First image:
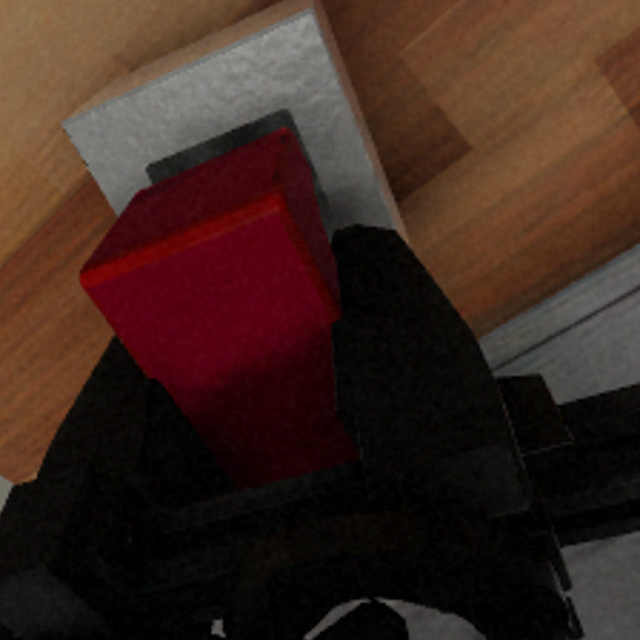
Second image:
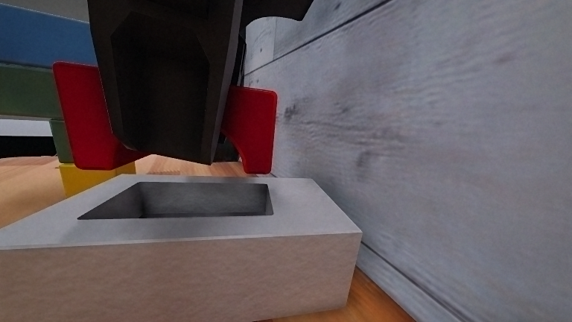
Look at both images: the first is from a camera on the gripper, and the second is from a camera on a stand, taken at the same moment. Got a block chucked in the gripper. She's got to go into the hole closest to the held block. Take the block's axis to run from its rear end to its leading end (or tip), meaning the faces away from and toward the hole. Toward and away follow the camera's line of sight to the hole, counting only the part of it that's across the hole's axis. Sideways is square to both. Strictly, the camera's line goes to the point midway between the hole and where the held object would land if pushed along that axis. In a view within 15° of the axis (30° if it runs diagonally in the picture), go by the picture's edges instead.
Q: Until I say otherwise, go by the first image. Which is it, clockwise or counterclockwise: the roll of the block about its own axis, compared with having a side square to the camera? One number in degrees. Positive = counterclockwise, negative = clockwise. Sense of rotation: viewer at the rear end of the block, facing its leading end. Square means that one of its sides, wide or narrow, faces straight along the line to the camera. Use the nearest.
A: 29
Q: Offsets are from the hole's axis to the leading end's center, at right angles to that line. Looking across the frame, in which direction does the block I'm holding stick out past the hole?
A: To the right.
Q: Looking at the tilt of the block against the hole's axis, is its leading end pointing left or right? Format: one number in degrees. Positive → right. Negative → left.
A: -1
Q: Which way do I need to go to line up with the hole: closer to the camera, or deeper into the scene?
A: Deeper into the scene.
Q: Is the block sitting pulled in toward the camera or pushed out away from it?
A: Pulled in toward the camera, 2.6 mm.
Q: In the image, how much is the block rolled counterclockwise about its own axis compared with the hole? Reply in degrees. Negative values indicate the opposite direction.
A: 1
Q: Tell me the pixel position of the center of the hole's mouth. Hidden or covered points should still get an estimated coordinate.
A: (276,265)
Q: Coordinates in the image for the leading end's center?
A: (282,293)
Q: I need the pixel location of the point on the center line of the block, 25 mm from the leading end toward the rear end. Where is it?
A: (274,383)
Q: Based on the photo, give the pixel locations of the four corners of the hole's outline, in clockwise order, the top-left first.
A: (143,166), (288,106), (392,351), (268,386)
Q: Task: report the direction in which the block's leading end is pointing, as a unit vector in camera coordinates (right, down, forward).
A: [0.06, -0.50, 0.86]
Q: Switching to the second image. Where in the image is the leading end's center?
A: (196,162)
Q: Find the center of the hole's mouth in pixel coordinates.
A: (198,196)
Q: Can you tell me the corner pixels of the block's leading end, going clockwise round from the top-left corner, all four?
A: (73,170), (135,151), (264,157), (271,175)
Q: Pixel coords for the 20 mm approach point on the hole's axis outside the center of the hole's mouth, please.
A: (197,149)
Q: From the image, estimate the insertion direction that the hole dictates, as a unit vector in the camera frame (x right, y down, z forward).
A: [-0.10, 0.97, 0.24]
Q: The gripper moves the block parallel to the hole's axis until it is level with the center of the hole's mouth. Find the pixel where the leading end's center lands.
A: (197,193)
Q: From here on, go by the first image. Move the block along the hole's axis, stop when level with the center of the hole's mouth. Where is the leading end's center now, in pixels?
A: (287,256)
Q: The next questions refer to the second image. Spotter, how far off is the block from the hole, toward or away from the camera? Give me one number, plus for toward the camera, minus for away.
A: -3.2 mm
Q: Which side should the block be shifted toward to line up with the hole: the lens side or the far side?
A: the lens side
